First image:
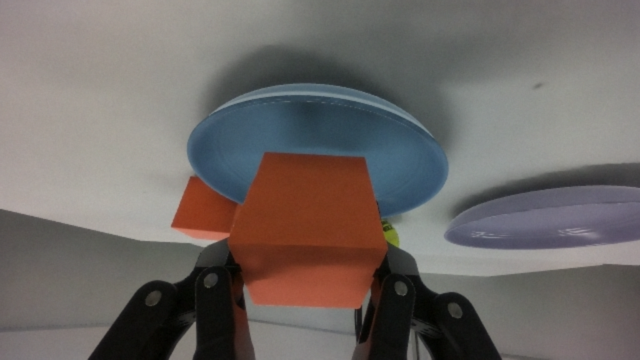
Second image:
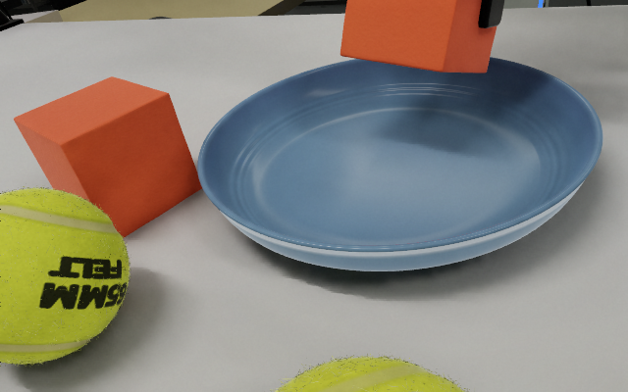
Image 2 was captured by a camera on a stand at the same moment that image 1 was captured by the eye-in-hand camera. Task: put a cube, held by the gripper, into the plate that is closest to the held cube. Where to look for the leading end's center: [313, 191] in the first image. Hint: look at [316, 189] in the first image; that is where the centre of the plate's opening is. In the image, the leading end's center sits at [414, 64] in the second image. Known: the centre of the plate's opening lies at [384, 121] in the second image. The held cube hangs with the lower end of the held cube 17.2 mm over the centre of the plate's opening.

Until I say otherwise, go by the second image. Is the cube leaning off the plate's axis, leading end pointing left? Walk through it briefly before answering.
Leading end at [414, 64]
30 mm back along its center line: [425, 6]
If it were straight, that would be at [412, 8]
The difference has a component of 13.6 px right
At about 1.98 px/mm, that's 13.6 / 1.98 = 6.9 mm
Its rear end leans asin(6.9 / 30) = 13° that way, so its leading end points left
Answer: Yes

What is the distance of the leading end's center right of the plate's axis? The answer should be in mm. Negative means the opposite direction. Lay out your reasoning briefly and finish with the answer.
Leading end at [414, 64], plate at [384, 121]
Gap along the axis ≈ 17.2 mm
Pushed straight in, it lands at [415, 94]
Its miss has a component of 32.4 px right
Scale that way ≈ 1.86 px/mm
Offset = 32.4 / 1.86 = 17.4 mm
Answer: 17.4

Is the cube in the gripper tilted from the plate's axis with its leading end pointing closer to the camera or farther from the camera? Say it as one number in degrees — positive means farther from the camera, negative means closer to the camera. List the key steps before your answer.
If it were straight, the cube would be seen about 69° from end-on
It's seen about 87° from end-on
Its rear end leans 87 - 69 = 18° farther from the camera, so its leading end points closer to the camera
Answer: -18

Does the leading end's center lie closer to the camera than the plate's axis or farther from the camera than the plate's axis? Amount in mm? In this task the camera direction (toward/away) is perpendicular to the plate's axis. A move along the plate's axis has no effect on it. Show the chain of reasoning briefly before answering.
The second image: leading end at [414, 64], plate at [384, 121]
The first image: leading end at [313, 191], plate at [316, 189]
Let g be the gap along the axis, d the offset away from the second image's camera, and s the offset to the right in the second image
s ≈ 17.3 mm
In the second image it looks 28.9 mm out along the axis: 0.89 g + 0.46 d - 0.02 s = 28.9
In the first image it looks 1.4 mm out along the axis: 0.91 g - 0.35 d - 0.22 s = 1.4
Solving: g = 17.3 mm, d = 30.1 mm
Answer: 30.1 mm farther
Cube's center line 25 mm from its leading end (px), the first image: [311, 221]
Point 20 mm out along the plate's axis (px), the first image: [313, 212]
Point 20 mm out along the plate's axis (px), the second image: [382, 85]
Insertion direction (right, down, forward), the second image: [0.15, 0.81, 0.57]
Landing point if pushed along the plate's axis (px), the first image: [315, 169]

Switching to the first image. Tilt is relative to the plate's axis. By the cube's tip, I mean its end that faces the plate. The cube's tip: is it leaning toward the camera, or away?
away

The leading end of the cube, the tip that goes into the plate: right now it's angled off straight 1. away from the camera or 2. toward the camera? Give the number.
1
